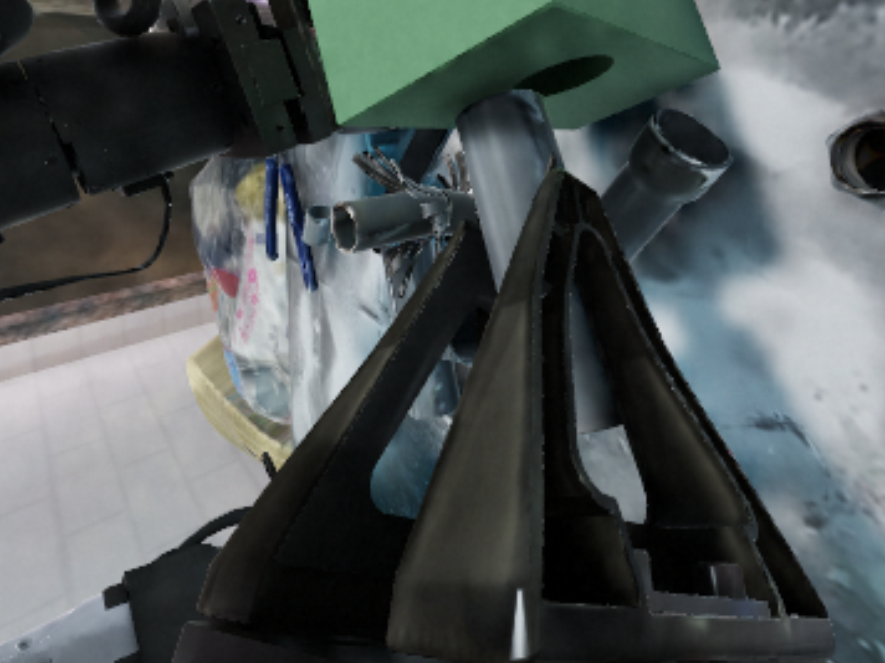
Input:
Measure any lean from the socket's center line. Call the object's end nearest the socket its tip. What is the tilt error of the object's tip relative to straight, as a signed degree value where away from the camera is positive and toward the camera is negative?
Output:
+8°
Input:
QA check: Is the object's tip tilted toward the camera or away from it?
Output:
The tip is tilted 8° away from the camera.
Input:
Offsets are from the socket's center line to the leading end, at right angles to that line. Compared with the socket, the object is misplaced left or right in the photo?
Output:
Left
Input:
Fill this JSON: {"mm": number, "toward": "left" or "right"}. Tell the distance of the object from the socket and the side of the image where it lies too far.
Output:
{"mm": 16.5, "toward": "left"}
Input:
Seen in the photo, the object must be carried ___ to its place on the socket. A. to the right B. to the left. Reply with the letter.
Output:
A
